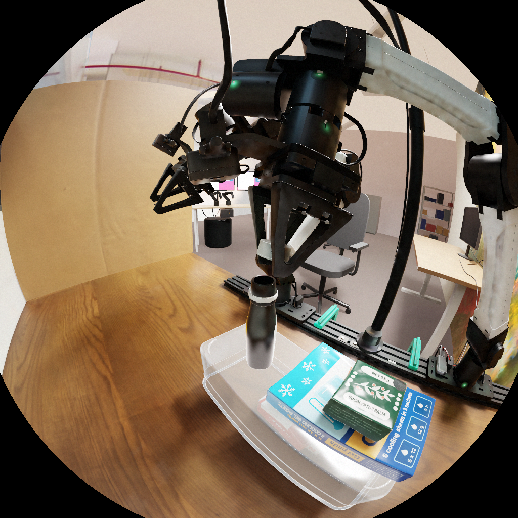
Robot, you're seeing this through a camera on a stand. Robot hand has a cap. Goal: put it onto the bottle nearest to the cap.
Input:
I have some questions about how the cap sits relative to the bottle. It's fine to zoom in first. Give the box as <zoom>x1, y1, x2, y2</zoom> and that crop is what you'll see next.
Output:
<zoom>230, 240, 330, 340</zoom>
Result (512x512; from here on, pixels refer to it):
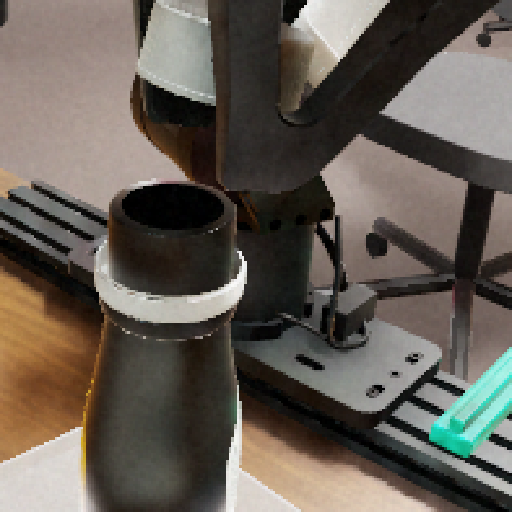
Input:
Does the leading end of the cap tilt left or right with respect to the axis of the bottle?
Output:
Left
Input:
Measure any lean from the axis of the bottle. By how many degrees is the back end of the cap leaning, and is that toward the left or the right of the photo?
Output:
11.8°, toward the right.
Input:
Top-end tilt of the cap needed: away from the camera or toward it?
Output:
The top end needs tilting 8.6° toward the camera.
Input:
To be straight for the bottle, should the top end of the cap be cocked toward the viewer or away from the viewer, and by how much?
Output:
Toward the viewer, 8.6°
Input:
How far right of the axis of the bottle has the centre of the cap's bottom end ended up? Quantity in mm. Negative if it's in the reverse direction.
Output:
7
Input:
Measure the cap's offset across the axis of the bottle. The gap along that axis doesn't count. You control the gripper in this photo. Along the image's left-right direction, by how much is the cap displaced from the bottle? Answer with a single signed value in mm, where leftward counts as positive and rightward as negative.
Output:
-7 mm
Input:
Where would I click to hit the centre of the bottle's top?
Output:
(172, 205)
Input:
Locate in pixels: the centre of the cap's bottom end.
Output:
(217, 89)
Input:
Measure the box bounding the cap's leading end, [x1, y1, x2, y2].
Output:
[136, 63, 297, 117]
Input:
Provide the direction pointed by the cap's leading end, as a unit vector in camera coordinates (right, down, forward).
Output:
[-0.24, 0.94, 0.22]
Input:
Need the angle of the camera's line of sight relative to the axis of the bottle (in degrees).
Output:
63.1°
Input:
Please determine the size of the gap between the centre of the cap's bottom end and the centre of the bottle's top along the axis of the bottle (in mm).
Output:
25 mm
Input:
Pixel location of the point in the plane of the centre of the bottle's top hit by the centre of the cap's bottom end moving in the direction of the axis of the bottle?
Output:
(209, 209)
